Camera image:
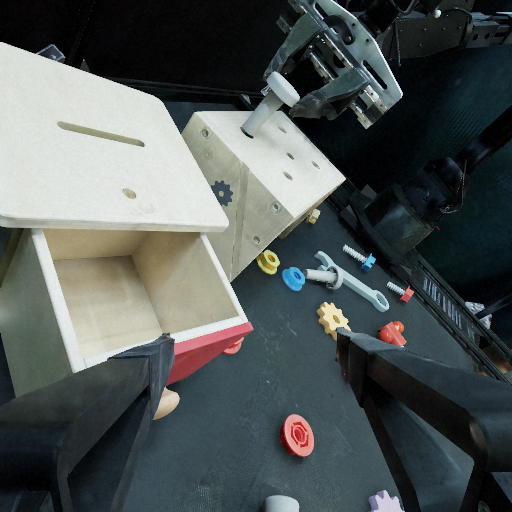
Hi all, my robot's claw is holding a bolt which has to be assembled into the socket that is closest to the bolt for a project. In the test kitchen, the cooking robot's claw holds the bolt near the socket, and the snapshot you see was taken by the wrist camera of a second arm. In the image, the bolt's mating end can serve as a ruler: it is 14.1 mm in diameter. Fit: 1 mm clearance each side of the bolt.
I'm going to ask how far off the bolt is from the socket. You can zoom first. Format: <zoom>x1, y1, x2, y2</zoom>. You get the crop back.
<zoom>200, 60, 300, 160</zoom>
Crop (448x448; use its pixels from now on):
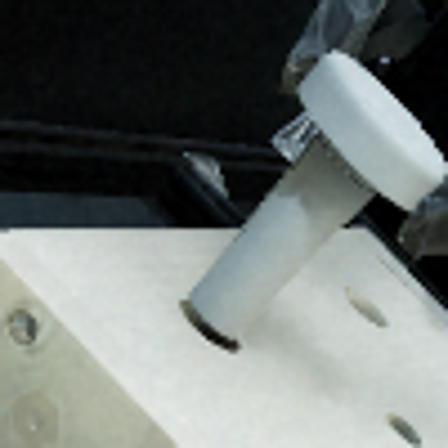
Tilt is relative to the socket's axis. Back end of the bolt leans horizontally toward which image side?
Right
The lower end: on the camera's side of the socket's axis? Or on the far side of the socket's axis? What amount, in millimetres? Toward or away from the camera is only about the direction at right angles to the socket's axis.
Unclear from this view: probably between 6.0 mm to the camera's side and 6.0 mm to the far side. A closer look or another angle would help.
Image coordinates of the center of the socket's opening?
(210, 325)
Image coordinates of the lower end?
(212, 316)
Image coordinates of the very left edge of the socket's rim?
(181, 300)
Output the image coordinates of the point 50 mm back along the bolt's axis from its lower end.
(371, 133)
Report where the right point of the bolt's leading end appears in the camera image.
(235, 338)
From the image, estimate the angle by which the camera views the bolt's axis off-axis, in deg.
73°
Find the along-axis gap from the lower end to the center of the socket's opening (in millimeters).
2.6 mm
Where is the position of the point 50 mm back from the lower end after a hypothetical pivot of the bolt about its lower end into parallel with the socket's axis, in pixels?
(358, 123)
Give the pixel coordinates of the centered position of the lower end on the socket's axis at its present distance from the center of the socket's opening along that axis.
(217, 316)
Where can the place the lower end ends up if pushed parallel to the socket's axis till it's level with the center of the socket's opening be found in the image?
(205, 325)
